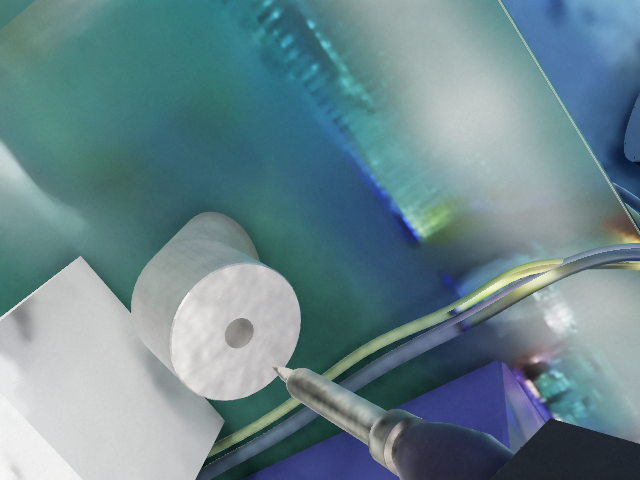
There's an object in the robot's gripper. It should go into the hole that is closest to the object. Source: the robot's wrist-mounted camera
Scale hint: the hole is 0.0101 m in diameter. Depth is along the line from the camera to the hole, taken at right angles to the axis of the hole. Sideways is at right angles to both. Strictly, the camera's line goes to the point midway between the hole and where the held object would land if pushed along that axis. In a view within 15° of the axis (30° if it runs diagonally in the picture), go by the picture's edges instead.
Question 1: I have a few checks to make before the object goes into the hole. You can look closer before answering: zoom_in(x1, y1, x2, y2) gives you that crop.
zoom_in(180, 270, 370, 460)
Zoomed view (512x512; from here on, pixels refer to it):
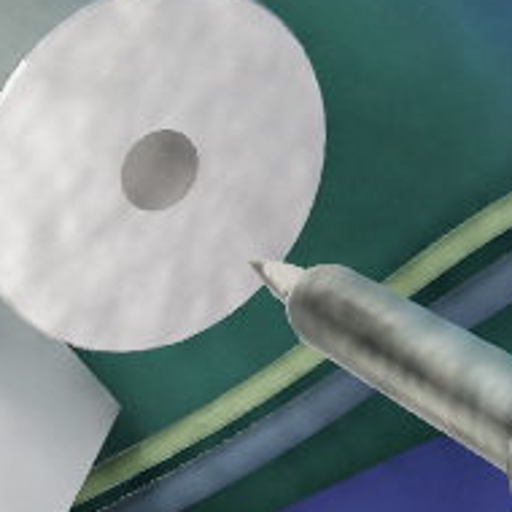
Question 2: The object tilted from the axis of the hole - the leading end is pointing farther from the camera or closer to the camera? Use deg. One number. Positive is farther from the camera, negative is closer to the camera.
7
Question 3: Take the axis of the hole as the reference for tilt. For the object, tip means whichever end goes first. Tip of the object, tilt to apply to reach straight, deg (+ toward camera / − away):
7°
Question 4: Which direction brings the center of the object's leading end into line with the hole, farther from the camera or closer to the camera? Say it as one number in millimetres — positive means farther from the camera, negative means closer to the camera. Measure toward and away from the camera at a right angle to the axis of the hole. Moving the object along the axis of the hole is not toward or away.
0.3
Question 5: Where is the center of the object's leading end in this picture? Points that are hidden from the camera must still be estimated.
(252, 262)
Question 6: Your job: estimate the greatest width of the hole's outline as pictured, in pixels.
87 px
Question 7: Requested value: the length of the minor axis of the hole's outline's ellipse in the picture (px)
72 px
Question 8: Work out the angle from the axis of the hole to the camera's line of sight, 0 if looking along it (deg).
33°
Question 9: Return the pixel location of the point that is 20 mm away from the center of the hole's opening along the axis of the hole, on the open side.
(240, 229)
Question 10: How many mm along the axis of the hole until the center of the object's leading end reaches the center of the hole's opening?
25.6 mm
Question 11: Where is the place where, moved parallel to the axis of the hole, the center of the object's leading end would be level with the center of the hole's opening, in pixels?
(148, 182)
